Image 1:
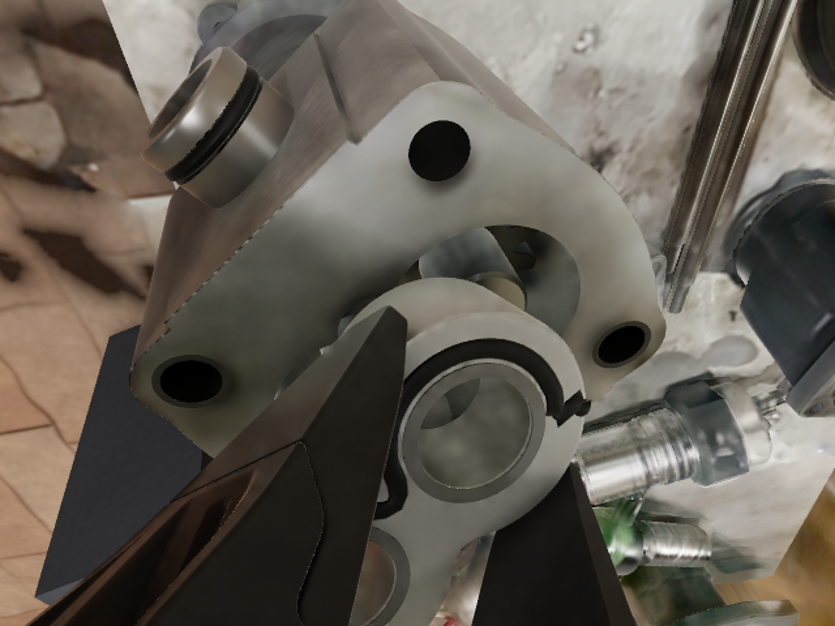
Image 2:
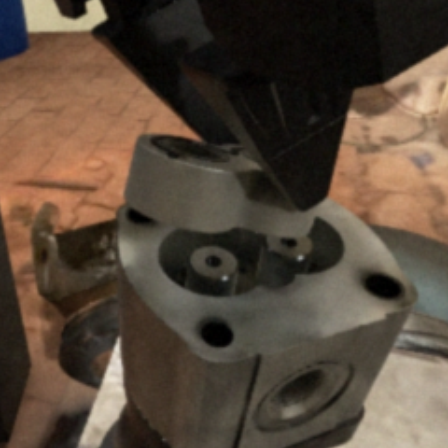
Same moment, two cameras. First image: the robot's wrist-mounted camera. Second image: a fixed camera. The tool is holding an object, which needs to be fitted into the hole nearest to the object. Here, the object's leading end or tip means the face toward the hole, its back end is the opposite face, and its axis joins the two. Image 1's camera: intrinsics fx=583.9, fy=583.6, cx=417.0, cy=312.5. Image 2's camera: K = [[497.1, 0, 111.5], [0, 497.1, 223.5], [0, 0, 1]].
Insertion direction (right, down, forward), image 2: [0.02, 0.78, 0.62]
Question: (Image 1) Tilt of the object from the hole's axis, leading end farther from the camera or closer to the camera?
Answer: Farther
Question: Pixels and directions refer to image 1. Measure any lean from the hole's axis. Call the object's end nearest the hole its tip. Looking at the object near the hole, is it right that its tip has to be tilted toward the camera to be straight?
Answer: Yes
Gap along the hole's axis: 0.016 m
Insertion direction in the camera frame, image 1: [-0.22, -0.61, 0.76]
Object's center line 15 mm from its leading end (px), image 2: (229, 174)
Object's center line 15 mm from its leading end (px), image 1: (394, 487)
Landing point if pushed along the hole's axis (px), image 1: (361, 385)
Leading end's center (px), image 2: (217, 212)
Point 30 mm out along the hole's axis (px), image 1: (463, 477)
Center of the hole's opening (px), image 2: (251, 247)
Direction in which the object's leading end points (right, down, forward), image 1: [-0.31, -0.29, 0.90]
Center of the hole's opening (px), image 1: (424, 362)
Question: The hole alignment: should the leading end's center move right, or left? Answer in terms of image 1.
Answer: Right
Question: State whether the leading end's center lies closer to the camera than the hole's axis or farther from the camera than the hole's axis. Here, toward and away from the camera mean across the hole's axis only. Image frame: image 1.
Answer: Farther
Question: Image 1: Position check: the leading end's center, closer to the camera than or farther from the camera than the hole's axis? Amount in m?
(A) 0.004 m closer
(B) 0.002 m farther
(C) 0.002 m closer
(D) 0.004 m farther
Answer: B
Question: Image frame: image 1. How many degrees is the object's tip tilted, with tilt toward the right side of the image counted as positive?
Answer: -9°
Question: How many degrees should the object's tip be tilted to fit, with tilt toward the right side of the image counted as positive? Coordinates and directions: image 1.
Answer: 9°
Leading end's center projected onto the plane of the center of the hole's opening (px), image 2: (213, 244)
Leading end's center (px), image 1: (372, 443)
